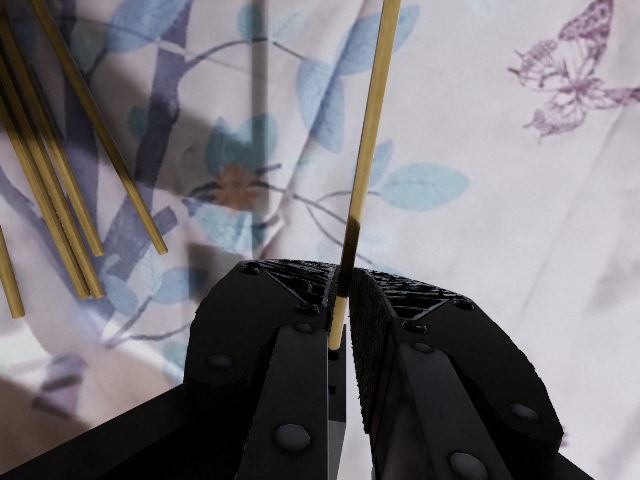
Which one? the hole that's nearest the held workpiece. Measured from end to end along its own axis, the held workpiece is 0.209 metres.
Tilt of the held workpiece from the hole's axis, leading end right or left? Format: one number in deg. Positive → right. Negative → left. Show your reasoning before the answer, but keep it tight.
Leading end at (332, 347)
50 mm back along its center line: (353, 229)
If it were straight, that would be at (350, 231)
The difference has a component of 2.4 px right
At about 2.68 px/mm, that's 2.4 / 2.68 = 0.9 mm
Its tail end leans asin(0.9 / 50) = 1° that way, so its leading end points left
=> -1
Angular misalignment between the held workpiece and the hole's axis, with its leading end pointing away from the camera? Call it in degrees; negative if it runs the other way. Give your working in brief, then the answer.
If it were straight, the held workpiece would be seen about 56° from end-on
It's seen about 61° from end-on
Its tail end leans 61 - 56 = 5° away from the camera, so its leading end points toward the camera
=> -5
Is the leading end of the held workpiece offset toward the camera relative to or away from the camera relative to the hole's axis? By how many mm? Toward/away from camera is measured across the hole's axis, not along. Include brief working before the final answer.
Leading end at (332, 347), hole at (331, 355)
Gap along the axis ≈ 1.6 mm
Pushed straight in, it lands at (332, 350)
Its miss has a component of 4.9 px away from the camera
Scale that way ≈ 1.48 px/mm
Offset = 4.9 / 1.48 = 3.3 mm
=> away, 3.3 mm
